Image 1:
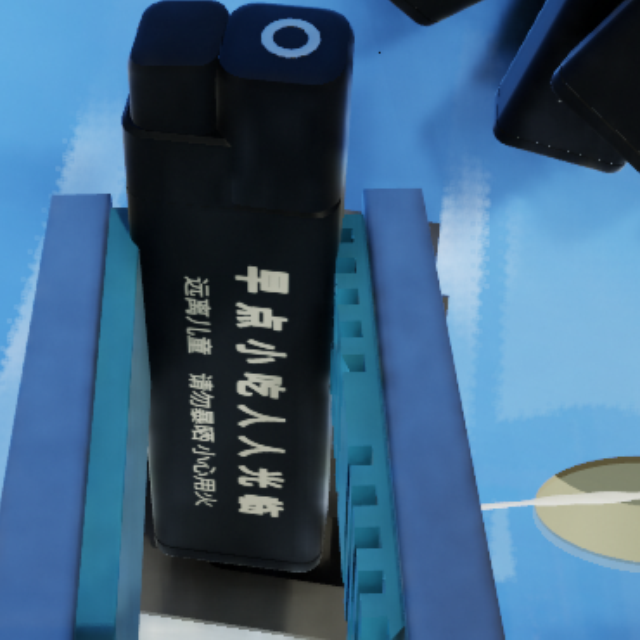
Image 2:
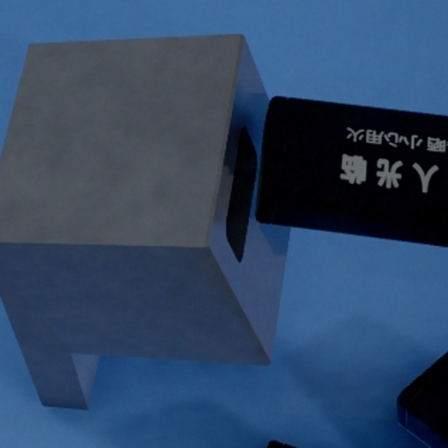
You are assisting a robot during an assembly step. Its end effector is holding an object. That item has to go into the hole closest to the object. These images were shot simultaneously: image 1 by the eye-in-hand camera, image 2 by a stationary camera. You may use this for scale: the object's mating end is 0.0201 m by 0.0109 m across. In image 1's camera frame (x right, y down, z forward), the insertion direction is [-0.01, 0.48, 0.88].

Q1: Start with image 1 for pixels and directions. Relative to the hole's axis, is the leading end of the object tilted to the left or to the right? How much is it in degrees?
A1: 0 deg
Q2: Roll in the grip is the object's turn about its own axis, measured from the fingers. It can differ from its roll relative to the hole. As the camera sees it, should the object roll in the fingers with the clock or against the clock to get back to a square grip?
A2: against the clock
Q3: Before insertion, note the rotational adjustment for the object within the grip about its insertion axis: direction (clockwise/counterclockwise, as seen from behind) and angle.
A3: Counterclockwise, 9°
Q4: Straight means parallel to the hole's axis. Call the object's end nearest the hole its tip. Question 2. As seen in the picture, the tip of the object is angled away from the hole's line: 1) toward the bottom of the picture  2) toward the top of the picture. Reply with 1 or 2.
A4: 1
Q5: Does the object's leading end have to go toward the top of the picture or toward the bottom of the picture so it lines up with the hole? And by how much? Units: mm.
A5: Up, 0.5 mm
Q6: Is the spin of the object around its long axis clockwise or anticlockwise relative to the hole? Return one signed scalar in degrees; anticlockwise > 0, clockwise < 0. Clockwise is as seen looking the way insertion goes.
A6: 0
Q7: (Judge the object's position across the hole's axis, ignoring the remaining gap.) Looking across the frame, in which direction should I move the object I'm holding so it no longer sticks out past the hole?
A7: To the right.
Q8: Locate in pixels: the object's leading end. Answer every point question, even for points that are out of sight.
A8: (242, 527)
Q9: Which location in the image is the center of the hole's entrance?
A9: (292, 528)
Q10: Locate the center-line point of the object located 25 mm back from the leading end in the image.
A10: (240, 403)
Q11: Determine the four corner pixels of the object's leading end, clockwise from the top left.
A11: (168, 479), (329, 499), (319, 578), (151, 557)
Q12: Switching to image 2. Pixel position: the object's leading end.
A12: (262, 158)
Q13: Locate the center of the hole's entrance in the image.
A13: (242, 194)
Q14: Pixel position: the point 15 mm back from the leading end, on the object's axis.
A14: (355, 169)
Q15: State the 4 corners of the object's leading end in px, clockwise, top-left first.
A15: (271, 88), (260, 196), (252, 227), (263, 122)
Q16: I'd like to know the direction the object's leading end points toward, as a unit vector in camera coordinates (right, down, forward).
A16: [-0.98, -0.13, 0.14]
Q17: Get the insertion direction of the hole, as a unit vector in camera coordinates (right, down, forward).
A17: [-0.90, -0.02, 0.44]
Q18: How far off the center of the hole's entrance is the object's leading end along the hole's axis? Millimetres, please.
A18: 2.8 mm
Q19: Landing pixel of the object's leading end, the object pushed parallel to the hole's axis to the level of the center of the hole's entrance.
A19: (245, 158)
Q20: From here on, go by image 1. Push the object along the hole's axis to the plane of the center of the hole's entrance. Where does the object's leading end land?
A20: (242, 532)
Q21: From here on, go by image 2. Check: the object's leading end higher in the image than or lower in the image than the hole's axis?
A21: Higher
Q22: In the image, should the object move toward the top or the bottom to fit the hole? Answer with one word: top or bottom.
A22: bottom
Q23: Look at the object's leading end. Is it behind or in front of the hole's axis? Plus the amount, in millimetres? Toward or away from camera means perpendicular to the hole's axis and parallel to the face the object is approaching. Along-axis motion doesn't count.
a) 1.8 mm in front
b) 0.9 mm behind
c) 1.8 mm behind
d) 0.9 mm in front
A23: c
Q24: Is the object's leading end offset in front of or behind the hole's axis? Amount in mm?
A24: Behind, 1.8 mm
